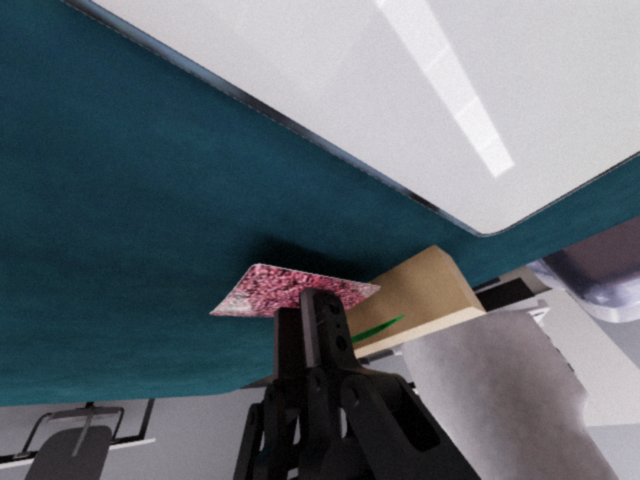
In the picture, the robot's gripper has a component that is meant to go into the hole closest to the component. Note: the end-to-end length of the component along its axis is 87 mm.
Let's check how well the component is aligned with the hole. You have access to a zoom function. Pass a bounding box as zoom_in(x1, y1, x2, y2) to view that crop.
zoom_in(170, 190, 420, 440)
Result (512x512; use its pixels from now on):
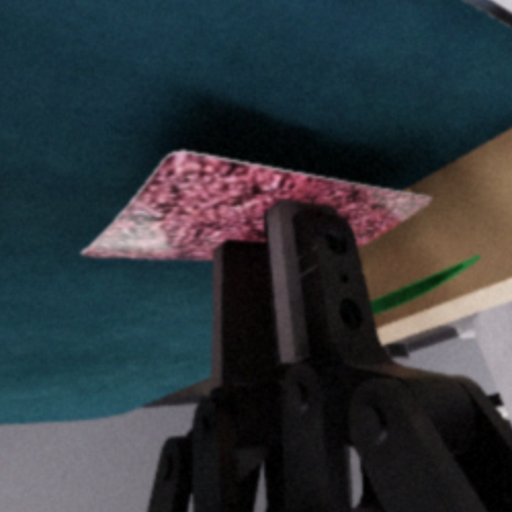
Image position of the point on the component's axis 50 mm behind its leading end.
(253, 226)
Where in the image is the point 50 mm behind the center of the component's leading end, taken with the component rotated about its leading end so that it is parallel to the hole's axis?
(256, 208)
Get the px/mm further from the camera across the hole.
2.3
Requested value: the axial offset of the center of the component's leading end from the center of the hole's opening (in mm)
12.9 mm
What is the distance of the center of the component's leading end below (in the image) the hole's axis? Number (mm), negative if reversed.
-19.3
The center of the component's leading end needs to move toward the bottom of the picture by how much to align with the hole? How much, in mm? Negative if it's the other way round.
+19.3
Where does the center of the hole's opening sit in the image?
(394, 299)
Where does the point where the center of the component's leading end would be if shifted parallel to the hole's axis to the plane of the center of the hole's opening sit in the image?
(396, 242)
